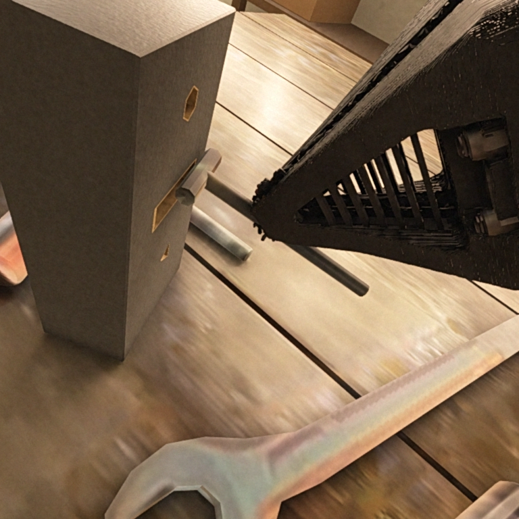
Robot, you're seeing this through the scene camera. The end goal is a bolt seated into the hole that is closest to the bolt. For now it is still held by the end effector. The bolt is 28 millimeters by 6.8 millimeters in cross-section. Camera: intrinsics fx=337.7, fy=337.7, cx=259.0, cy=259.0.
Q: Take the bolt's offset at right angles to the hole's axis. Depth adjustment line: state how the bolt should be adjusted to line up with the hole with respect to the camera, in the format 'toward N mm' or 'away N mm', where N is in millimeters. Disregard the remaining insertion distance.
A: toward 2.4 mm

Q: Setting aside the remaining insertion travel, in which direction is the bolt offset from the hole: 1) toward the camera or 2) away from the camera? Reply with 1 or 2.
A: 2

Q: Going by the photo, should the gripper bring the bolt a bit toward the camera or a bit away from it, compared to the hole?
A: A bit toward the camera, 2.4 mm.

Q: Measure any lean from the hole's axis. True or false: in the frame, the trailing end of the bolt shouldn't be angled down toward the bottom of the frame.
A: True

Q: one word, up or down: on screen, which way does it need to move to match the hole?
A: down

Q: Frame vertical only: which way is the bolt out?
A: Toward the top

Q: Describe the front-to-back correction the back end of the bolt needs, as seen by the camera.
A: Leaning toward the camera

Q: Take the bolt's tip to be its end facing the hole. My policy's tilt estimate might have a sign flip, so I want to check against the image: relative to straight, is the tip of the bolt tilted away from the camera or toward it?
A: The tip is tilted toward the camera.

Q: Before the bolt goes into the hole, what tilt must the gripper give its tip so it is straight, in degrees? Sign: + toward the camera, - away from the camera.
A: -10.6°
